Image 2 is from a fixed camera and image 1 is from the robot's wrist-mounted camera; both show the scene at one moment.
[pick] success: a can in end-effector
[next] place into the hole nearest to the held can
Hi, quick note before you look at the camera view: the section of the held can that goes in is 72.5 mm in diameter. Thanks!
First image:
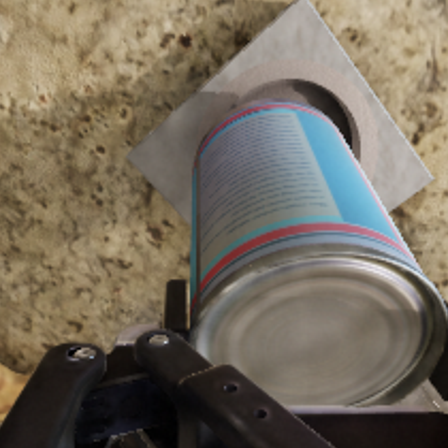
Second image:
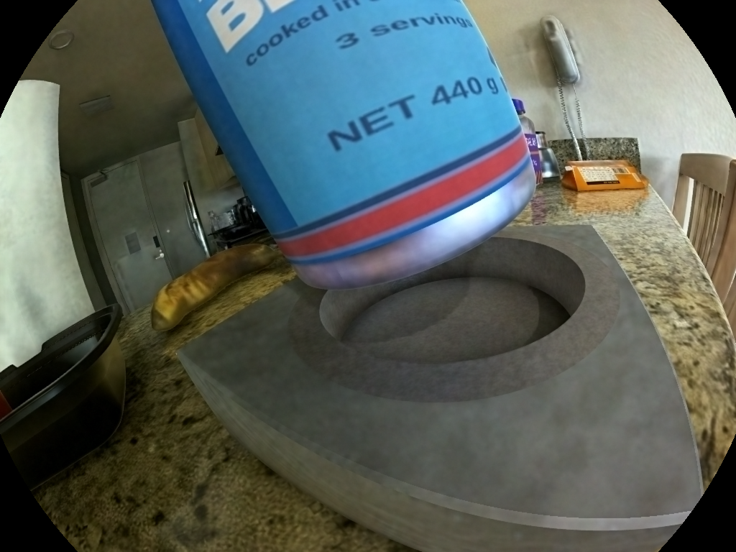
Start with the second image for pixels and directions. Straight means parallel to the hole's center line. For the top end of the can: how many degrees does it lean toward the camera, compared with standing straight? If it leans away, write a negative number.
+9°
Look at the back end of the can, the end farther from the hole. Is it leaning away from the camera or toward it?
Toward it
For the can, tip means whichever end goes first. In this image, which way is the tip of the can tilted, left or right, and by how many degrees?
Right, 12 degrees
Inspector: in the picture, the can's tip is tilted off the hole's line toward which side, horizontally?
Right
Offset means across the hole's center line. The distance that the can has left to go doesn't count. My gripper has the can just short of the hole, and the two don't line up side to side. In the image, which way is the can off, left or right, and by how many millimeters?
Left, 7.9 mm
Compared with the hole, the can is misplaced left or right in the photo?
Left
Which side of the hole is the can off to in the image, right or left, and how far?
Left, 7.9 mm
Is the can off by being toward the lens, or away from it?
Away from the lens, 7.1 mm.
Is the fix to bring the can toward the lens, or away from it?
Toward the lens, 7.1 mm.
